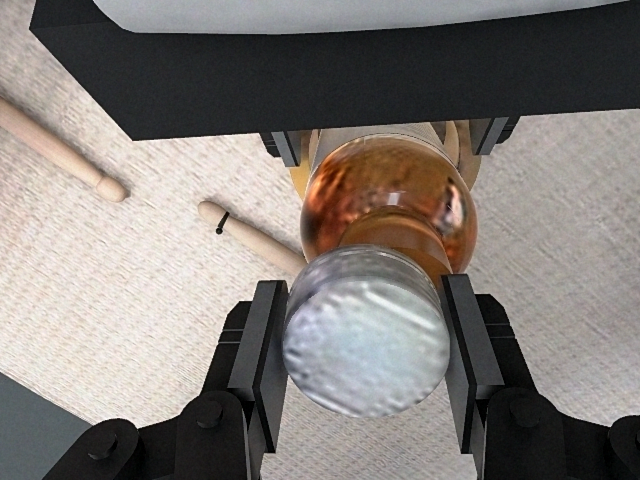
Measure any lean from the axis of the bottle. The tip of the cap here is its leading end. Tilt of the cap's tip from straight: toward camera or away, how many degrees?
Away, 4°
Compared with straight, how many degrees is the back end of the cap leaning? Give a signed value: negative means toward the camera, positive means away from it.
-4°
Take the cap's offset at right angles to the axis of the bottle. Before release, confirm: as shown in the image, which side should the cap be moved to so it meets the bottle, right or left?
Right
